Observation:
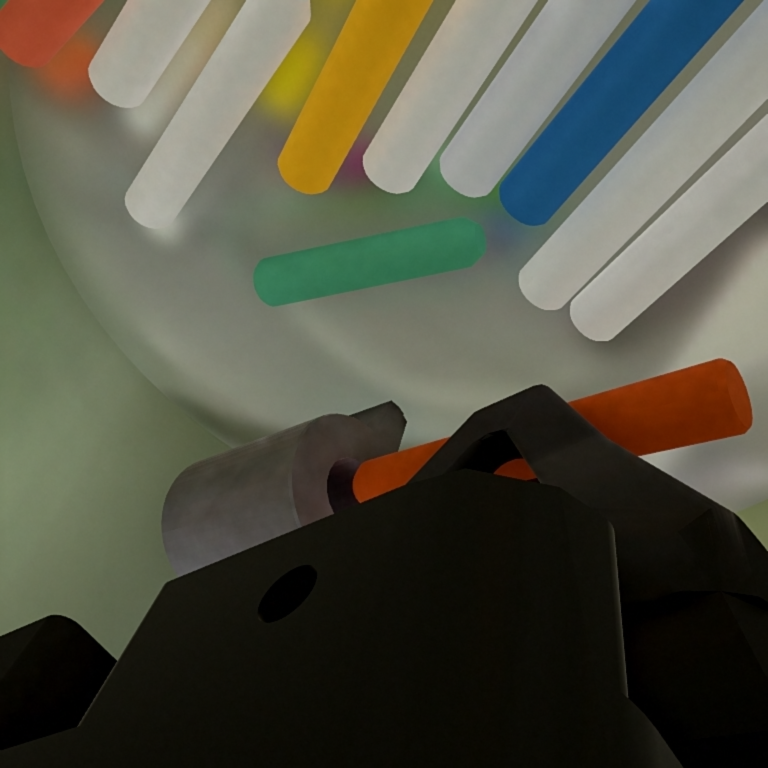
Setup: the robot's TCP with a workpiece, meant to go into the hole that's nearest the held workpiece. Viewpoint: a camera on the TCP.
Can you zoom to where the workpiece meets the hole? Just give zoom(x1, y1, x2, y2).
zoom(310, 410, 460, 560)
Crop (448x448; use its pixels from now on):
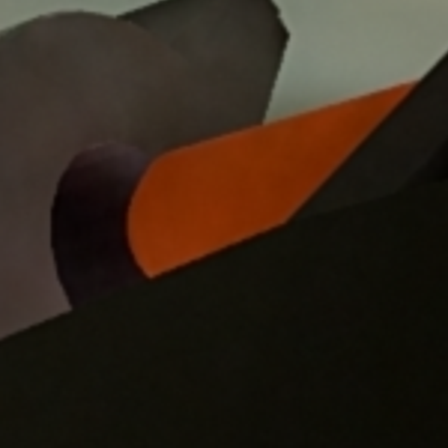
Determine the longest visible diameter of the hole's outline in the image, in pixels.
218 px
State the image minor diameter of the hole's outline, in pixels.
143 px
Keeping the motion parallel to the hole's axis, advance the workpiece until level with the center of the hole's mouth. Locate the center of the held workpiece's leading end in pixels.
(148, 237)
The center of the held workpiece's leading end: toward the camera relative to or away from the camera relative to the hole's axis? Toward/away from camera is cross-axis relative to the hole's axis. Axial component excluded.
away
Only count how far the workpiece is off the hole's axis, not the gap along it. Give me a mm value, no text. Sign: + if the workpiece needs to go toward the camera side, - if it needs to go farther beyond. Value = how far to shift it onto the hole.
2.2
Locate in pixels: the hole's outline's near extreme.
(54, 267)
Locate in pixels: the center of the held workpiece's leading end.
(162, 233)
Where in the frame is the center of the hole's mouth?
(127, 248)
